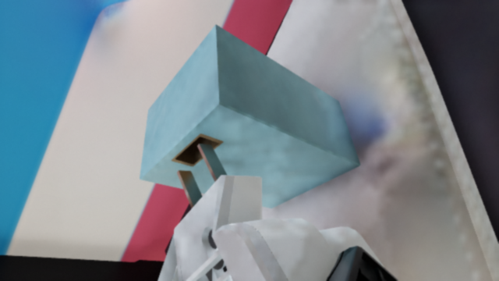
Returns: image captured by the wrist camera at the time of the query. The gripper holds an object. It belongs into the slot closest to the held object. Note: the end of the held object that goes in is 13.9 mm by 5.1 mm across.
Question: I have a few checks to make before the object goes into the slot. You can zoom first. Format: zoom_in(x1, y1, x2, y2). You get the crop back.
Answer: zoom_in(50, 61, 270, 281)
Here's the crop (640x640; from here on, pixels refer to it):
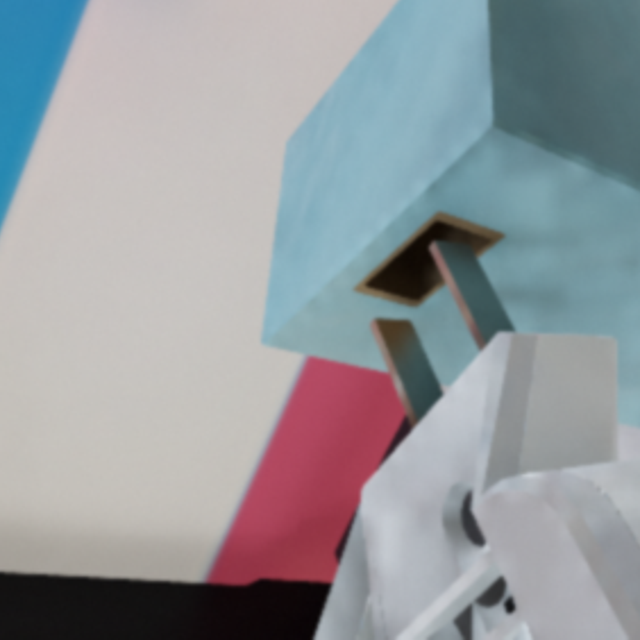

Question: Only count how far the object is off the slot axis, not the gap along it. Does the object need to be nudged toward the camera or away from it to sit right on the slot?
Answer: Away from it

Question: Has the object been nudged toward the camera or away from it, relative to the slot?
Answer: Toward it

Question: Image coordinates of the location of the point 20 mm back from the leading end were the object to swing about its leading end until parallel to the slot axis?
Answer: (415,465)

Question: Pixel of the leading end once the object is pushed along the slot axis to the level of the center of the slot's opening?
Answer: (419,252)

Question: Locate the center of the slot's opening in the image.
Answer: (426,263)

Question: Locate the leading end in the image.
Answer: (418,284)

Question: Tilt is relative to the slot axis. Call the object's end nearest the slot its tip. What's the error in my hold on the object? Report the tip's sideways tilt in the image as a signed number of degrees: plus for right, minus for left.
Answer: -21°

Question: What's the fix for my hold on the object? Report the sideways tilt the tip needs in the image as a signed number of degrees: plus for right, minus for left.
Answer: 21°

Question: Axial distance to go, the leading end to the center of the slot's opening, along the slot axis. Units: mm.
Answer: 4.1 mm

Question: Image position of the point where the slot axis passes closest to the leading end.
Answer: (426,295)

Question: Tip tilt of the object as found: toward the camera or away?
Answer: As found, the tip is tilted 6° away from the camera.

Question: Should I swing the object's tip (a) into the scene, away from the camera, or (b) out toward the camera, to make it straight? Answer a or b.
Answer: b

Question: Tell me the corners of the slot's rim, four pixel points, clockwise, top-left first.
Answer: (363,286), (436,219), (493,239), (417,301)
